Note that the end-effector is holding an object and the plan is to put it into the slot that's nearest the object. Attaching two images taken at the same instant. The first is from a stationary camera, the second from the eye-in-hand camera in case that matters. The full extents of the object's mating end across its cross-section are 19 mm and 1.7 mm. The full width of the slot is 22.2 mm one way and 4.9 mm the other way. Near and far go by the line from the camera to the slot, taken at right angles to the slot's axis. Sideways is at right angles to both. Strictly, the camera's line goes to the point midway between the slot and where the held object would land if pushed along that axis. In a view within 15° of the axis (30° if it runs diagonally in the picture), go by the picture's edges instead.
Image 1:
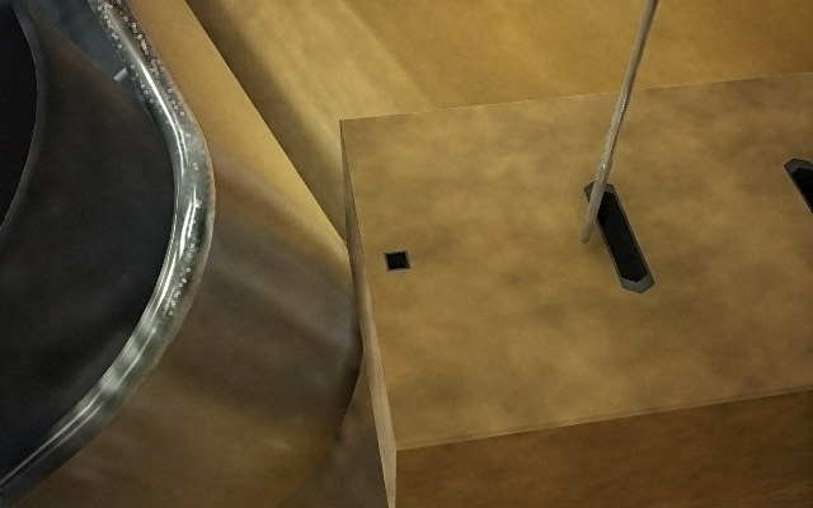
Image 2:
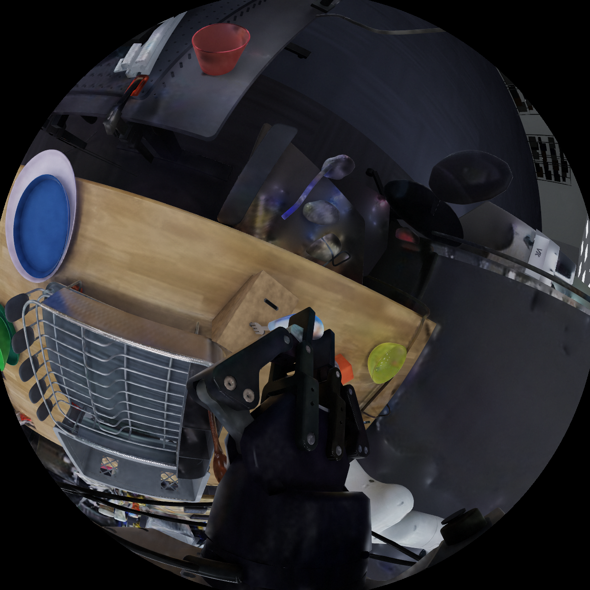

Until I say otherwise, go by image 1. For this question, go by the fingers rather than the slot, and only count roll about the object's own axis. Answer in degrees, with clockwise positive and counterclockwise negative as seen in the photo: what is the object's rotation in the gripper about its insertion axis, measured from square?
+21°
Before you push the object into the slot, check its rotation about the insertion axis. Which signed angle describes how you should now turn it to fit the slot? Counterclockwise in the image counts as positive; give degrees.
+27°
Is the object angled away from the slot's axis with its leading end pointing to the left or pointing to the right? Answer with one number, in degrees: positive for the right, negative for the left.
-1
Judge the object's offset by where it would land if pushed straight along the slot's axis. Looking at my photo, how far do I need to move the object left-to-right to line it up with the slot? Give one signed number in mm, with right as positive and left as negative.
+5.8 mm
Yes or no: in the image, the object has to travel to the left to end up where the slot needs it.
No
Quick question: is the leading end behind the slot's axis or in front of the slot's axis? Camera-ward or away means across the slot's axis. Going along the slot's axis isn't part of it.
behind
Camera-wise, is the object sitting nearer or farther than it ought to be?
farther
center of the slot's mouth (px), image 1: (617, 234)
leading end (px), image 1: (591, 209)
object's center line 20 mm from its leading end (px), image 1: (615, 130)
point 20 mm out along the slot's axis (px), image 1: (642, 156)
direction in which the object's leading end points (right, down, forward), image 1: [-0.03, 0.62, 0.79]
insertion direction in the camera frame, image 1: [-0.02, 0.62, 0.78]
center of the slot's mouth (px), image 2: (257, 328)
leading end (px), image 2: (253, 328)
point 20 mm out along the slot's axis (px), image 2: (262, 328)
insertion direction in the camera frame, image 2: [-0.53, 0.15, 0.84]
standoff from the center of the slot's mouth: 1.2 mm
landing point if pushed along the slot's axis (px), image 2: (252, 328)
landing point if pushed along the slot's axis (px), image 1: (590, 213)
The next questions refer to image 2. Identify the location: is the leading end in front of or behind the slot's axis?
in front
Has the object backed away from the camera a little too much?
No
